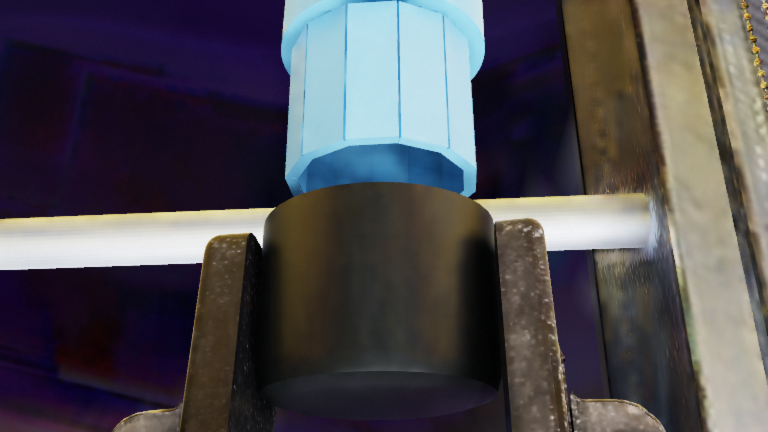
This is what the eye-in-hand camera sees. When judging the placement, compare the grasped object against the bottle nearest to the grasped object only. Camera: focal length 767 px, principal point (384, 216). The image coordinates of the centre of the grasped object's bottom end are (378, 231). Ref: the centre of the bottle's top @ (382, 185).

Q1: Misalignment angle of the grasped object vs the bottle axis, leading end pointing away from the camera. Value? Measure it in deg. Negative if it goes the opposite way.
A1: -1
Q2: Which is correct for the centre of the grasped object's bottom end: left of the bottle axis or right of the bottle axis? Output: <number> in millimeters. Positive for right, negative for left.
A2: -0.6
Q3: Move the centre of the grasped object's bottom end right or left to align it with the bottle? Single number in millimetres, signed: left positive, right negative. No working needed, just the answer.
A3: -0.6
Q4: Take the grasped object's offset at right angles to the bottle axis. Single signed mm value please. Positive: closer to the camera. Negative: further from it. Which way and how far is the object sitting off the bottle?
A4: -1.6
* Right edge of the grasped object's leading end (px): (493, 230)
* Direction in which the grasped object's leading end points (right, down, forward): [-0.01, -0.92, 0.40]
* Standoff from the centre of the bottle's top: 7.7 mm
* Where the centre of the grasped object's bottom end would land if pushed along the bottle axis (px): (378, 189)
